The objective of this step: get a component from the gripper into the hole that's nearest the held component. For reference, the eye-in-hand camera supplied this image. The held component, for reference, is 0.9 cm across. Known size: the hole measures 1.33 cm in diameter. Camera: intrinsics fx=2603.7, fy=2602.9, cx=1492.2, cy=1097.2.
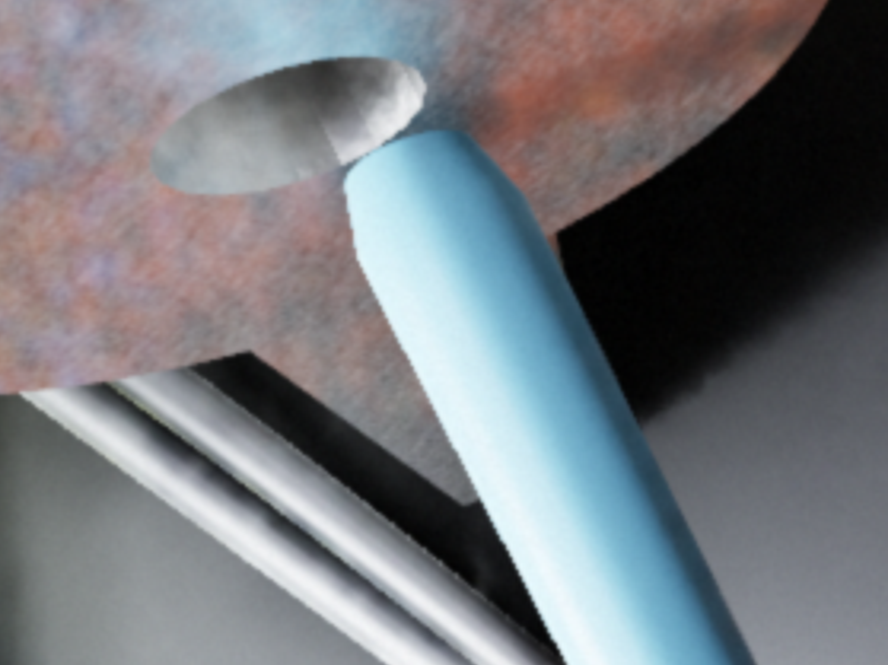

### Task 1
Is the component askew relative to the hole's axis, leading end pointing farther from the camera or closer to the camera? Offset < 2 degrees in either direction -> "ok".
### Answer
ok
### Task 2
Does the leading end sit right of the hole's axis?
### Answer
Yes
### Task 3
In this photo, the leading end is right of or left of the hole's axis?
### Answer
Right
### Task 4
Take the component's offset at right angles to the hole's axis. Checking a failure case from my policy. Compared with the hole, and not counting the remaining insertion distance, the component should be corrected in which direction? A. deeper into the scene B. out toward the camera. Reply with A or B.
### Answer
B
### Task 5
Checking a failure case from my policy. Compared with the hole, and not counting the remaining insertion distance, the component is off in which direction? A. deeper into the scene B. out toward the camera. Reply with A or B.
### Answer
A
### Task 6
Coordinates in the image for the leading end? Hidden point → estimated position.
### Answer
(410, 163)
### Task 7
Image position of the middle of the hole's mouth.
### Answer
(290, 127)
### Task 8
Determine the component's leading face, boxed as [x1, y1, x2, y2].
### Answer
[337, 125, 481, 200]
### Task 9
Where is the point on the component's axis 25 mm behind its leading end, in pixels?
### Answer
(634, 607)
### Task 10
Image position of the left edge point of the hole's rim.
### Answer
(153, 175)
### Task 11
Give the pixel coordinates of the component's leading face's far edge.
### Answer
(421, 189)
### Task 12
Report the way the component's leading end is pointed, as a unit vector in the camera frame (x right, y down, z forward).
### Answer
[-0.43, -0.90, -0.10]
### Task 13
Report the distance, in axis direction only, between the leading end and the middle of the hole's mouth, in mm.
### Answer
0.9 mm
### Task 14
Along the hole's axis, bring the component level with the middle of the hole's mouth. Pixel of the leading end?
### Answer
(402, 147)
